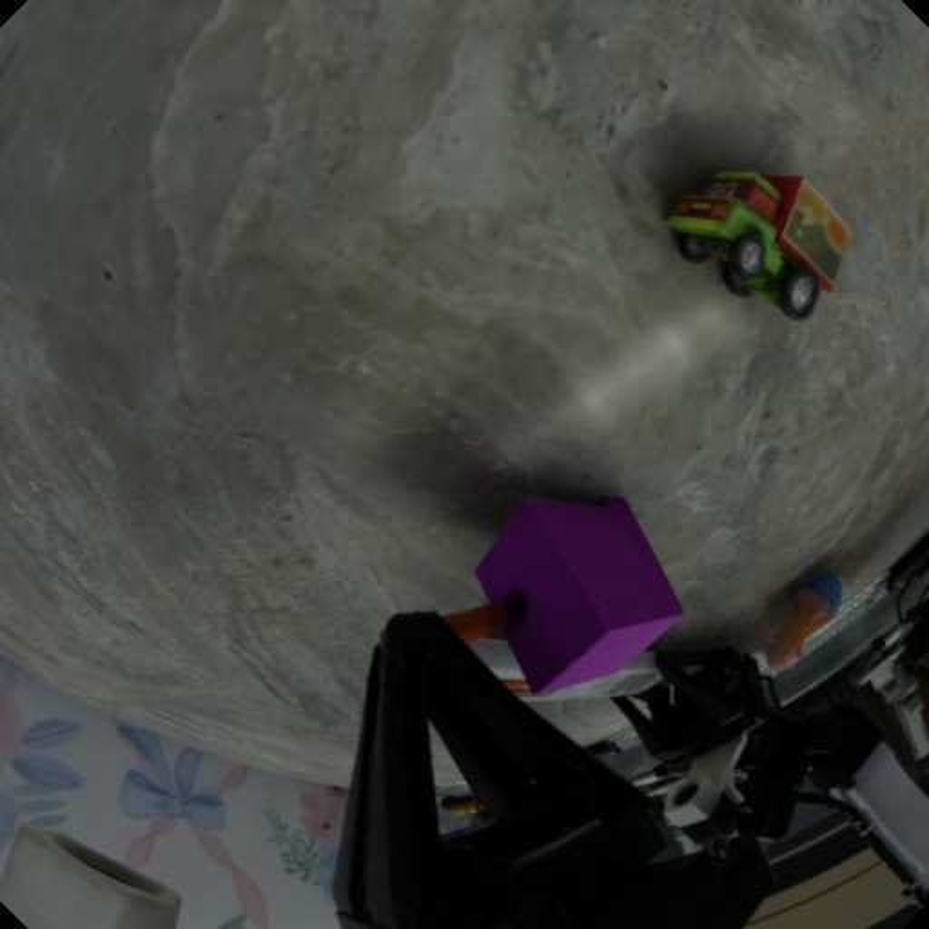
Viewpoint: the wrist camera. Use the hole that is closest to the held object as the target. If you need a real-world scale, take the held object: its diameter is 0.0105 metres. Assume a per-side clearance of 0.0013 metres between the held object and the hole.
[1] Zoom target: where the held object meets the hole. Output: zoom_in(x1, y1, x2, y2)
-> zoom_in(410, 510, 600, 700)
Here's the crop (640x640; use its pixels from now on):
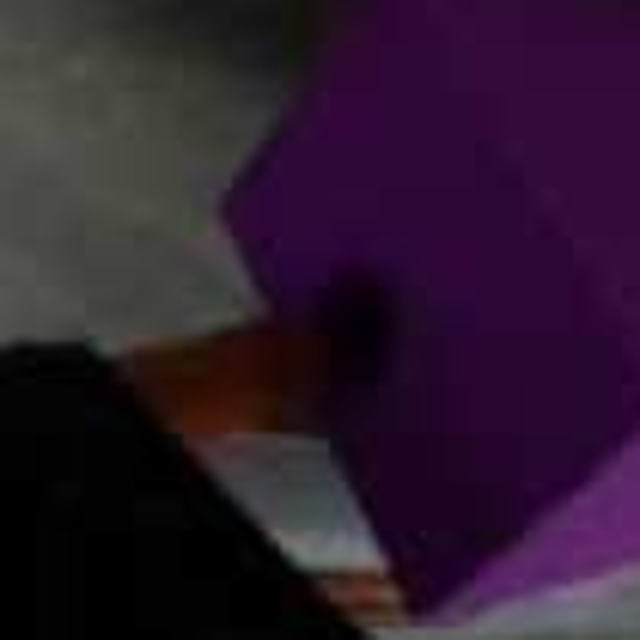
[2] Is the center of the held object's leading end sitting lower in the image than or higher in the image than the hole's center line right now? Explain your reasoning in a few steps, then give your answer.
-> Leading end at (296, 359), hole at (353, 329)
Gap along the axis ≈ 2.0 mm
Pushed straight in, it lands at (312, 357)
Its miss has a component of 24.9 px down in the image
Scale that way ≈ 9.85 px/mm
Offset = 24.9 / 9.85 = 2.5 mm
=> lower
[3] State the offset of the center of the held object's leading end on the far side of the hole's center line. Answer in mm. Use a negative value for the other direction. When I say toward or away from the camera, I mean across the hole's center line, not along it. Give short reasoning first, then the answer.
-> Leading end at (296, 359), hole at (353, 329)
Gap along the axis ≈ 2.0 mm
Pushed straight in, it lands at (312, 357)
Its miss has a component of 43.0 px farther from the camera
Scale that way ≈ 6.38 px/mm
Offset = 43.0 / 6.38 = 6.7 mm
=> 6.7
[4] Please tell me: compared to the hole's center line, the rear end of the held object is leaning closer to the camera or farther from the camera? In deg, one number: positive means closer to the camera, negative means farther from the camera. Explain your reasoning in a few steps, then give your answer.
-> If it were straight, the held object would be seen about 52° from end-on
It's seen about 49° from end-on
Its rear end leans 52 - 49 = 3° closer to the camera, so its leading end points farther from the camera
=> 3
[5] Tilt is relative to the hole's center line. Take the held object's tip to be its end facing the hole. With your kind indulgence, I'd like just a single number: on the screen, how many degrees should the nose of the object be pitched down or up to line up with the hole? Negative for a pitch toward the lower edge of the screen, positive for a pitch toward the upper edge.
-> -9°
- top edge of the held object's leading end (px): (287, 309)
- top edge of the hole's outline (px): (349, 264)
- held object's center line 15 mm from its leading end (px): (181, 392)
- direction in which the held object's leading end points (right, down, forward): [0.77, 0.01, 0.64]
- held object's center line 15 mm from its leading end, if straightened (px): (172, 366)
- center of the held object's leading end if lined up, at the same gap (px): (337, 331)
